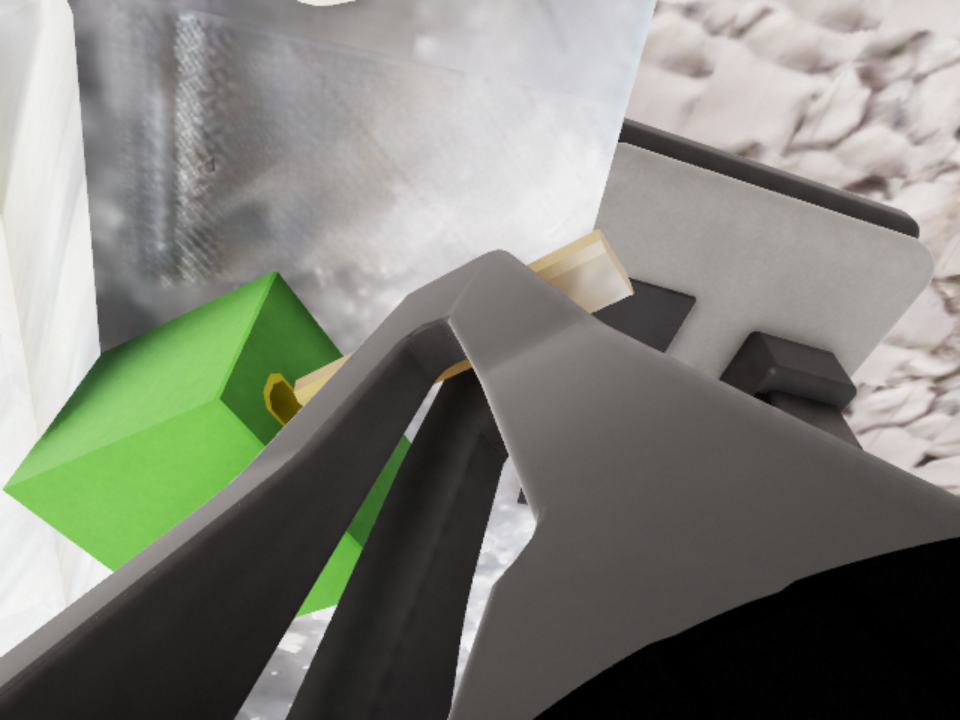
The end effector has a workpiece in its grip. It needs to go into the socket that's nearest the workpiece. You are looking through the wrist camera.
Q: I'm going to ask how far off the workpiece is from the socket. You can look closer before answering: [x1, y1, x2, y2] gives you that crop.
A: [220, 330, 370, 480]
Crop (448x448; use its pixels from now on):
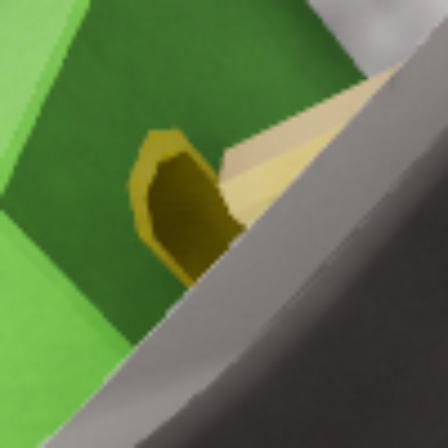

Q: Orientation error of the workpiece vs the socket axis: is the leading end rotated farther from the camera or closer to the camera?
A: Farther

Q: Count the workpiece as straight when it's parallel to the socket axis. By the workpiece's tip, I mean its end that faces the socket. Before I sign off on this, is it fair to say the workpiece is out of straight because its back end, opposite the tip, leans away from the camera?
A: No

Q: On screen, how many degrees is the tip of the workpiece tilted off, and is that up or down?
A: 3°, down

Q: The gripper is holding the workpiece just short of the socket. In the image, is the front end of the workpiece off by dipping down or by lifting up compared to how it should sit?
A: down

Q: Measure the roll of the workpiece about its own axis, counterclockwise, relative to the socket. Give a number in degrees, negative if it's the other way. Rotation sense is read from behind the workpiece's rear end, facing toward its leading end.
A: 9

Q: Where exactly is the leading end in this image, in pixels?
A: (292, 223)

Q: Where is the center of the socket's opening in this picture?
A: (228, 259)

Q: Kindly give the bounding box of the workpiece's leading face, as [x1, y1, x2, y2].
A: [220, 149, 359, 296]

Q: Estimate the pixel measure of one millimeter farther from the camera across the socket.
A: 11.8

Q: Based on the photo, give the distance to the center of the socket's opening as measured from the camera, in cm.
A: 9.8 cm

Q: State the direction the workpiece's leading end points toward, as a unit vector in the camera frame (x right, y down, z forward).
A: [-0.85, 0.39, 0.36]

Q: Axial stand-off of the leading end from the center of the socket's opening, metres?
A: 0.0035 m

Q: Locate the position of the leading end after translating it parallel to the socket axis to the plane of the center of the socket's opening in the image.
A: (228, 248)
